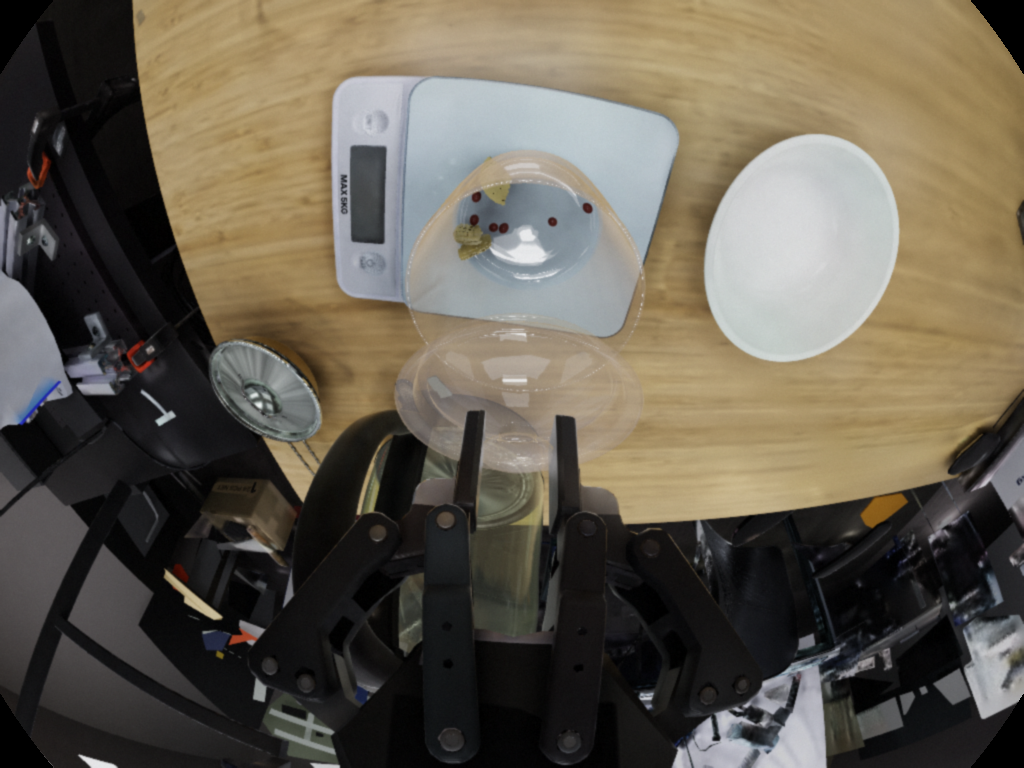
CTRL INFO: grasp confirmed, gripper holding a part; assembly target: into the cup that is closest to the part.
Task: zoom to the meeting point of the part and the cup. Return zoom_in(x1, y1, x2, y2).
zoom_in(260, 70, 830, 640)
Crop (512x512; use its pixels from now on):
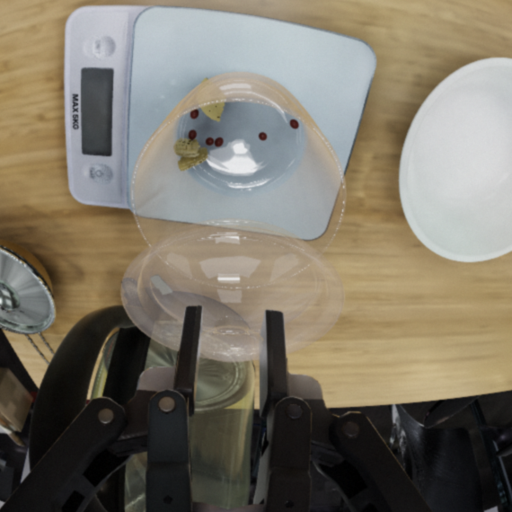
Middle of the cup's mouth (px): (237, 206)
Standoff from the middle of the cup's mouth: 9 mm
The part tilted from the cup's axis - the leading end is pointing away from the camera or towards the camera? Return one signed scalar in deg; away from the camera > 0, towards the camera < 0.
-12.6
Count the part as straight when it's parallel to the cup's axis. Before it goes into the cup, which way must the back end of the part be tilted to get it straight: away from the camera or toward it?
The back end must be tilted 12.6° toward the camera.
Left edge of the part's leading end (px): (143, 282)
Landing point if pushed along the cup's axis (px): (233, 272)
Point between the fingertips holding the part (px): (231, 323)
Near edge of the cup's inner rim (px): (242, 101)
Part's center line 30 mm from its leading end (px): (230, 347)
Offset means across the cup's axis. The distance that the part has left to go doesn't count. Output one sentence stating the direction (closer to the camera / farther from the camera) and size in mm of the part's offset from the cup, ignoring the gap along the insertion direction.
The part is 34 mm farther from the camera.
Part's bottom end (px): (233, 285)
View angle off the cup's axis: 27.8°
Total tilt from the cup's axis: 12.6°
